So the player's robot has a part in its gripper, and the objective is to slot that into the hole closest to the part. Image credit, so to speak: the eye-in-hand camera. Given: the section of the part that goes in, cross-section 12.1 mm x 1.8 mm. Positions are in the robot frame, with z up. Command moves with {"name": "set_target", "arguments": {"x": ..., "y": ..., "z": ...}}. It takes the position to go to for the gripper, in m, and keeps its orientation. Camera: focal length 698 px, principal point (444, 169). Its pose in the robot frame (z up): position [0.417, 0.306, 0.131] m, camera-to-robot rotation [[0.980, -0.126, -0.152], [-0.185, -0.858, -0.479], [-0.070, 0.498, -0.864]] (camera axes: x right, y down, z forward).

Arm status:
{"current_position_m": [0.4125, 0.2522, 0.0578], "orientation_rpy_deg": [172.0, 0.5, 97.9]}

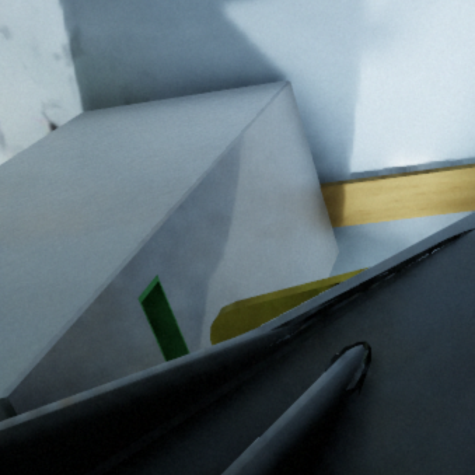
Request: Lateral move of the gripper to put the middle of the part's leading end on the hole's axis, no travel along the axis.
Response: {"name": "set_target", "arguments": {"x": 0.4125, "y": 0.2569, "z": 0.0605}}
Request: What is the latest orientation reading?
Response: [172.0, 0.5, 97.9]
